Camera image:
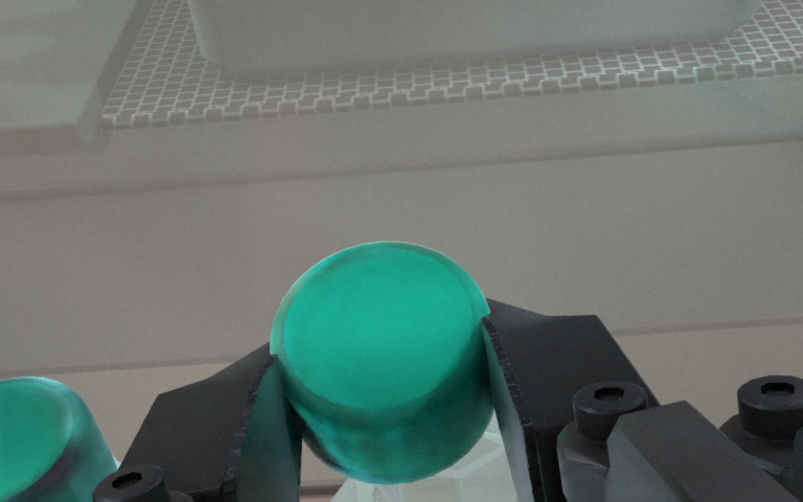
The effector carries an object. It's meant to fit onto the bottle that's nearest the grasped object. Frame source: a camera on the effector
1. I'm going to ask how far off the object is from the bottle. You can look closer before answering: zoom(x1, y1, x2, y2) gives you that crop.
zoom(190, 122, 570, 502)
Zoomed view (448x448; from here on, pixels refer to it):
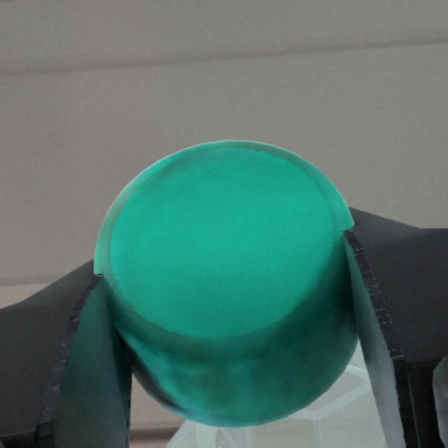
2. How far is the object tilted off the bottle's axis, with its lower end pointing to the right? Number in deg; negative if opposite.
3
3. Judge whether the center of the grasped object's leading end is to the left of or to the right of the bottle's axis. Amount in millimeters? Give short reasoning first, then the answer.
Lower end at [240, 313], bottle at [298, 343]
Gap along the axis ≈ 10.0 mm
Pushed straight on, it lands at [248, 364]
Its miss has a component of 52.6 px to the left
Scale that way ≈ 7.52 px/mm
Offset = 52.6 / 7.52 = 7.0 mm
=> 7.0 mm left
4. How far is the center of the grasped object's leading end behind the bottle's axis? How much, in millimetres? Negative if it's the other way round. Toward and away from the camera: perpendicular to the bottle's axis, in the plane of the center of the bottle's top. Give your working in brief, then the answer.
Lower end at [240, 313], bottle at [298, 343]
Gap along the axis ≈ 10.0 mm
Pushed straight on, it lands at [248, 364]
Its miss has a component of 15.1 px toward the viewer
Scale that way ≈ 5.87 px/mm
Offset = 15.1 / 5.87 = 2.6 mm
=> -2.6
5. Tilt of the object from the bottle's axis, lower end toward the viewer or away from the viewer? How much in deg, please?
12° away
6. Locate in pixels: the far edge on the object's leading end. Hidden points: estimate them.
[229, 214]
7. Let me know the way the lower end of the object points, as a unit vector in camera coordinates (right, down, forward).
[0.12, 0.61, 0.78]
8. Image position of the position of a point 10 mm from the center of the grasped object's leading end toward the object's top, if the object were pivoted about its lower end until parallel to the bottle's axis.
[232, 258]
